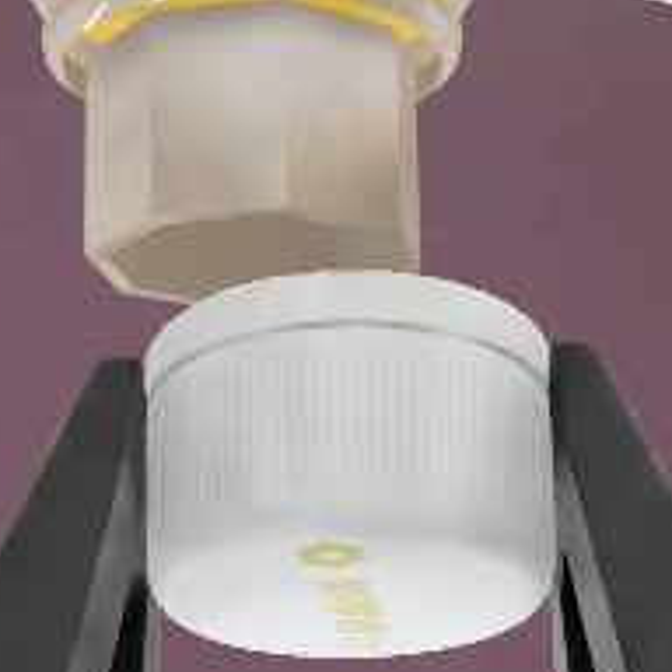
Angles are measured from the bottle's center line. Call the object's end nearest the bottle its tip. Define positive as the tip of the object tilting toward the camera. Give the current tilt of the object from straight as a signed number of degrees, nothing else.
-11

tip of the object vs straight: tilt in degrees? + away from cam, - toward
+11°

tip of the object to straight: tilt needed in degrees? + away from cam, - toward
-11°

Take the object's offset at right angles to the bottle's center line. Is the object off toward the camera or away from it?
away

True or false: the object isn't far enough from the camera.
False

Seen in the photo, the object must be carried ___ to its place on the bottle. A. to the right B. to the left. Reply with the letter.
B
